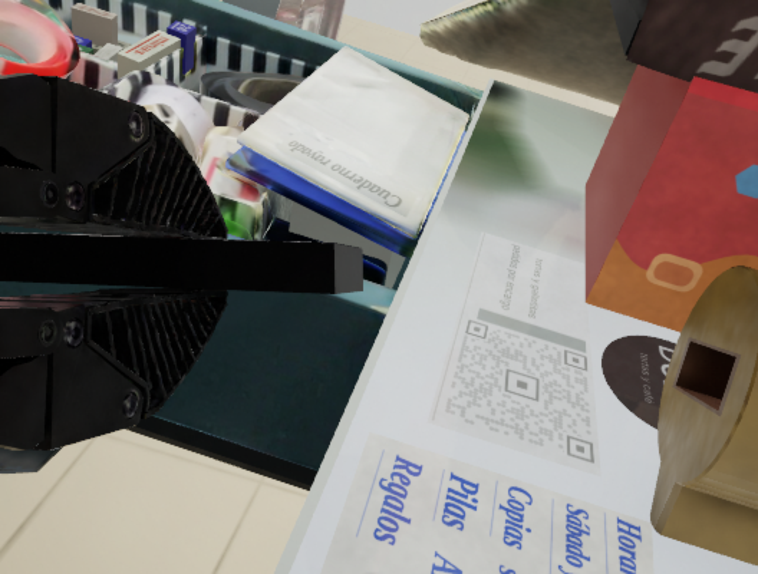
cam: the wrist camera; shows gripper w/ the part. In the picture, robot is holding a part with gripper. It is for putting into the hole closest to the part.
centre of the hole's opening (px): (703, 372)
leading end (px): (352, 269)
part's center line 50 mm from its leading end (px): (167, 263)
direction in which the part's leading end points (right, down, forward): [1.00, 0.03, -0.08]
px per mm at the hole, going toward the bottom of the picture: 3.9
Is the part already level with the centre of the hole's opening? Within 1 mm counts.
no
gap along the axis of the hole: 93.9 mm
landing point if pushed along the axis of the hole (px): (698, 378)
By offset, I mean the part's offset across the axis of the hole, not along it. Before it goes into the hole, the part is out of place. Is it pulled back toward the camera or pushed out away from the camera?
Pushed out
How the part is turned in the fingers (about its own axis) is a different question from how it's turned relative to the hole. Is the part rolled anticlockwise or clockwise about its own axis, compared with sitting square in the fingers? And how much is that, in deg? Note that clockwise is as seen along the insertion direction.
0 deg
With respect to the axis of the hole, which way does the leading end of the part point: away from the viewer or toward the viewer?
toward
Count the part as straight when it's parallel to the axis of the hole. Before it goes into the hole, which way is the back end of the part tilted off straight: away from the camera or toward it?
The back end is tilted 4° away from the camera.
